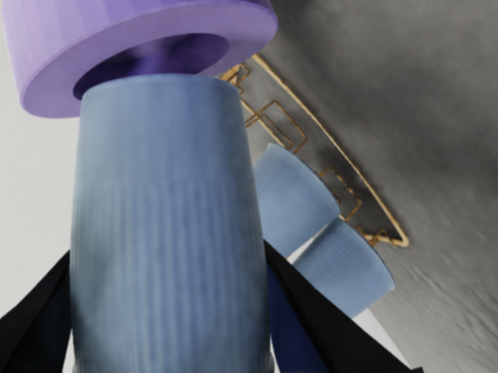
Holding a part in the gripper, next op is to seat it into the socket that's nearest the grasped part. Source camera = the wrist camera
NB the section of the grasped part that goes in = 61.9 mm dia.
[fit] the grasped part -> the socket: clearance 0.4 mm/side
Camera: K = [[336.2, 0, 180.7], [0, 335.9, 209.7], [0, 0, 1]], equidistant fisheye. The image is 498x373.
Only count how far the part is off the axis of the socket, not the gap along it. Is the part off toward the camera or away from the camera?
toward the camera
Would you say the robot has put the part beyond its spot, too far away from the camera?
No
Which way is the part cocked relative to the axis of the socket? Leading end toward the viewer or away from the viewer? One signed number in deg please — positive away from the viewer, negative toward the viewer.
0
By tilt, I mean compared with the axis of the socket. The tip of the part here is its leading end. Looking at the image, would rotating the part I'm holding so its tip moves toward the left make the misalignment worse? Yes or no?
No
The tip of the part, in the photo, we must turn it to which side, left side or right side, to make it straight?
left
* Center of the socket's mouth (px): x=152, y=71
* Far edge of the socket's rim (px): x=158, y=89
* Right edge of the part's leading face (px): x=238, y=91
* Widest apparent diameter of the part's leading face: 157 px
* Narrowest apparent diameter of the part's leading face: 35 px
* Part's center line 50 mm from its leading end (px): x=166, y=228
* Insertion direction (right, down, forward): [-0.31, -0.94, -0.12]
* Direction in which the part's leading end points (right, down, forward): [-0.04, -0.99, -0.12]
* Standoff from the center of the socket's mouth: 11 mm
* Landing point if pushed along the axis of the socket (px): x=151, y=68
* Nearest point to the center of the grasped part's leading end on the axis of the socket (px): x=160, y=96
